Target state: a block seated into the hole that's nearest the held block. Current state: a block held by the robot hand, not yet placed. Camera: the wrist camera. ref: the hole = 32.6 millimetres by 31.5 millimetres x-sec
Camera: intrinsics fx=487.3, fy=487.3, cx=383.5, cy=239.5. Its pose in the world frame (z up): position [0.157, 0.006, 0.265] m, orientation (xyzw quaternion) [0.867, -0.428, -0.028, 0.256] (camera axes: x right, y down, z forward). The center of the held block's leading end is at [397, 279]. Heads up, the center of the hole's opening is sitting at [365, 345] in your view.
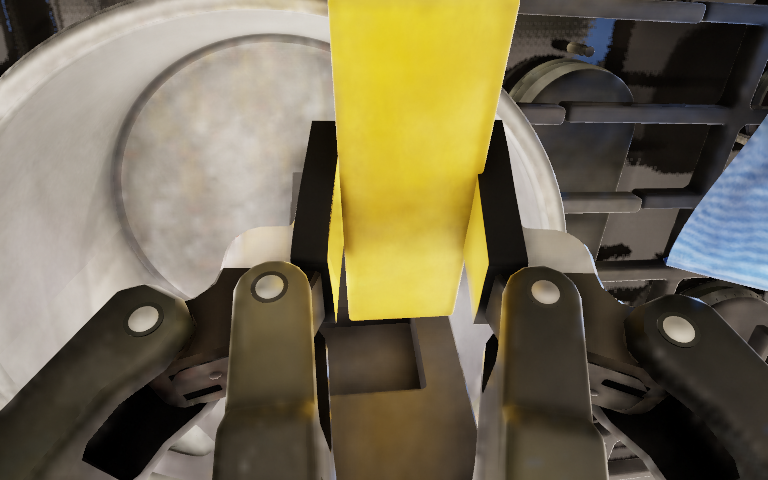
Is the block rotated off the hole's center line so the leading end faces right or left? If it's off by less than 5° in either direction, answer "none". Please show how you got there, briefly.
Leading end at [397, 279]
50 mm back along its center line: [406, 133]
If it were straight, that would be at [408, 121]
The difference has a component of 2.8 px left
At about 4.71 px/mm, that's 2.8 / 4.71 = 0.6 mm
Its back end leans asin(0.6 / 50) = 1° that way, so its leading end points right
Final answer: none
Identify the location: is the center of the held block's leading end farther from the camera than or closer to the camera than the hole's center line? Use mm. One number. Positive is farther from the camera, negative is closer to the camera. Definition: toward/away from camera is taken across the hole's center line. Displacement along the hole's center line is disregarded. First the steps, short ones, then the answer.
Leading end at [397, 279], hole at [365, 345]
Gap along the axis ≈ 20.9 mm
Pushed straight in, it lands at [394, 325]
Its miss has a component of 21.7 px farther from the camera
Scale that way ≈ 2.66 px/mm
Offset = 21.7 / 2.66 = 8.2 mm
Final answer: 8.2
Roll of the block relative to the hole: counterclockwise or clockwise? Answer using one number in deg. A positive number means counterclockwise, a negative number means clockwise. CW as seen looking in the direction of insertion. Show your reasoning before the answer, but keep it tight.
Across its leading end, its midline runs from [348, 282] to [446, 277]
Matched to the hole, that would run from [348, 283] to [445, 276]
So it's rolled about 2° clockwise
Final answer: -2
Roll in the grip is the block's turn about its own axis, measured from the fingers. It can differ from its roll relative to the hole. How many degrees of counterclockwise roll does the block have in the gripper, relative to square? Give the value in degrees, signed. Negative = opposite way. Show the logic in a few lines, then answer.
Across its leading end, its midline runs from [348, 282] to [446, 277]
Square in the fingers, that would run from [348, 278] to [446, 281]
So it's rolled about 6° counterclockwise
Final answer: 6
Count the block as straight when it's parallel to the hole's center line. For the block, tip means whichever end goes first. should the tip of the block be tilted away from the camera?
no
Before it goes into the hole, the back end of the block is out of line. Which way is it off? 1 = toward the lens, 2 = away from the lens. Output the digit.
1
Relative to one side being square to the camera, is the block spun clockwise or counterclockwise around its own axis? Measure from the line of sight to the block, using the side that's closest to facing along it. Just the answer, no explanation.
Counterclockwise
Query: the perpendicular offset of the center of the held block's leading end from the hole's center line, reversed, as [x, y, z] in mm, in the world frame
[-7.6, 6.5, 6.1]
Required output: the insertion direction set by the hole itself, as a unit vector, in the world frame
[-0.74, -0.63, -0.24]
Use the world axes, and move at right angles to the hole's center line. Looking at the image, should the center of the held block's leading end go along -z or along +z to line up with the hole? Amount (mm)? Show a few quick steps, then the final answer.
Move right ≈ -8.5 mm, along [0.60, -0.78, 0.19]
Move farther from the camera ≈ -8.2 mm, along [0.31, 0.01, -0.95]
z: -8.5 × 0.19 + -8.2 × -0.95 = 6.2 mm
Final answer: +z, 6.2 mm
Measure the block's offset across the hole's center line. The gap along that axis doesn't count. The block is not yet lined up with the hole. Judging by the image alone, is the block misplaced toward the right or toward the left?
Toward the right
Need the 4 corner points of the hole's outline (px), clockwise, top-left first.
[311, 308], [411, 302], [427, 388], [310, 397]
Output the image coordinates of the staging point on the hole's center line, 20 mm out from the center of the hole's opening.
[366, 302]
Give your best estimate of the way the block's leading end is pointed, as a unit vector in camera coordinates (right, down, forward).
[-0.02, 0.67, 0.74]
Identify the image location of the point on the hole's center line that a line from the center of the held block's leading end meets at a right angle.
[366, 300]
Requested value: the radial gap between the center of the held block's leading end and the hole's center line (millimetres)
11.8 mm
